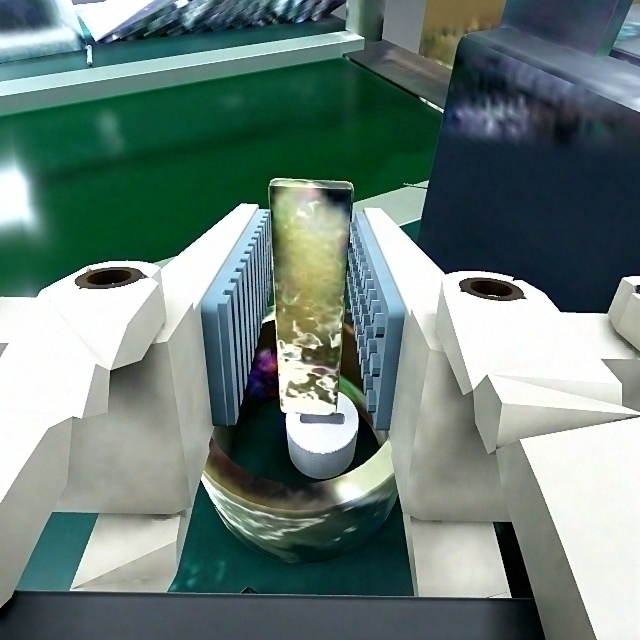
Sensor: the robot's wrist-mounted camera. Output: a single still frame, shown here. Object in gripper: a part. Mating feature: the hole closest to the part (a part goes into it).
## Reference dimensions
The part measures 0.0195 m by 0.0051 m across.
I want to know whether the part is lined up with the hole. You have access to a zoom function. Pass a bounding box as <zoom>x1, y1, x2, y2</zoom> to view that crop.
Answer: <zoom>160, 200, 520, 560</zoom>
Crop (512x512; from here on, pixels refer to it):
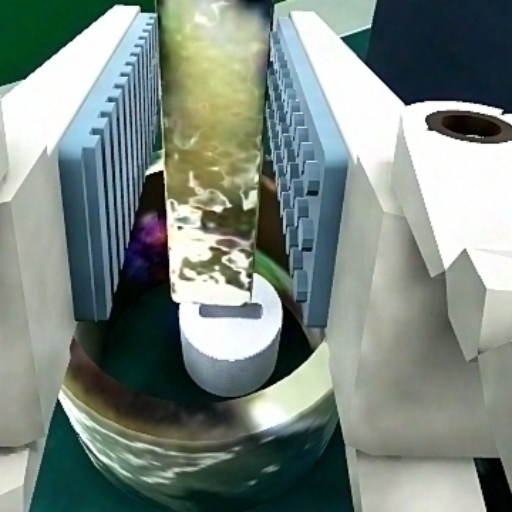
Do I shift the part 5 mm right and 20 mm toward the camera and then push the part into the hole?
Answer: No. That move goes the wrong way. Swing the part's back end 8° toward the camera, pivoting on its bottom. Shift the part 5 mm right and 20 mm away from the camera. Then slide it straight in.
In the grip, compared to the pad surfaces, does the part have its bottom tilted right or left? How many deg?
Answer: 0°
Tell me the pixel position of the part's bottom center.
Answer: [211, 299]
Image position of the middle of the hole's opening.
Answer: [230, 310]
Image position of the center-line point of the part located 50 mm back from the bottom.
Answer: [213, 132]
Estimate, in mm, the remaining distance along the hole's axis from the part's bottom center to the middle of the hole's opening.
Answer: 40 mm
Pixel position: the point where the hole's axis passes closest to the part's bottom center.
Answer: [232, 234]
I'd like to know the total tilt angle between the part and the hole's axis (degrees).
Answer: 8°
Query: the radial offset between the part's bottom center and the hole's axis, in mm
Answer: 20 mm
